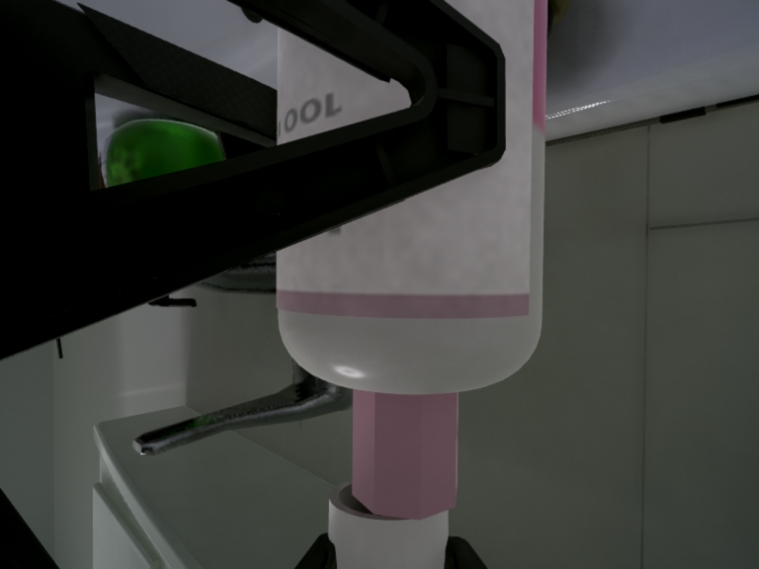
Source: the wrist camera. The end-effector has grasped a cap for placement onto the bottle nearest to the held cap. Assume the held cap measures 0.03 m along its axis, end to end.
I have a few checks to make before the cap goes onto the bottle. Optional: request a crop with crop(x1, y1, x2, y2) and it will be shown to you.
crop(290, 329, 530, 569)
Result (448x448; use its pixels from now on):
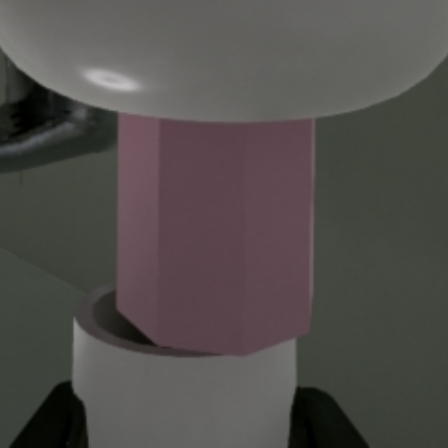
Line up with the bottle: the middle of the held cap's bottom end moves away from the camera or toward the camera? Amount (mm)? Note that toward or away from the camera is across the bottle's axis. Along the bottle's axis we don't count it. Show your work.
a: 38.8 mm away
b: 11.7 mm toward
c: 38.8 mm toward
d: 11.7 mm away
Leading end at (184, 310), bottle at (217, 302)
Gap along the axis ≈ 6.7 mm
Pushed straight on, it lands at (184, 248)
Its miss has a component of 52.8 px away from the camera
Scale that way ≈ 4.52 px/mm
Offset = 52.8 / 4.52 = 11.7 mm
Answer: b
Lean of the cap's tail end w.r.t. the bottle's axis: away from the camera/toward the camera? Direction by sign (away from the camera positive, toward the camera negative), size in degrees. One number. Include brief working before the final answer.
Leading end at (184, 310)
10 mm back along its center line: (183, 408)
If it were straight, that would be at (183, 402)
The difference has a component of 7.1 px toward the camera
At about 5.75 px/mm, that's 7.1 / 5.75 = 1.2 mm
Its tail end leans asin(1.2 / 10) = 7° that way, so its leading end points away from the camera
Answer: -7
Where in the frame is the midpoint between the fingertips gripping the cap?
(182, 444)
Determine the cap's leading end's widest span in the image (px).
222
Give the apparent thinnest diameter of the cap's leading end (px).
83
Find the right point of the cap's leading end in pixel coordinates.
(295, 313)
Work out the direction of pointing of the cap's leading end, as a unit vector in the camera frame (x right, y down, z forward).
[0.01, -0.99, 0.11]
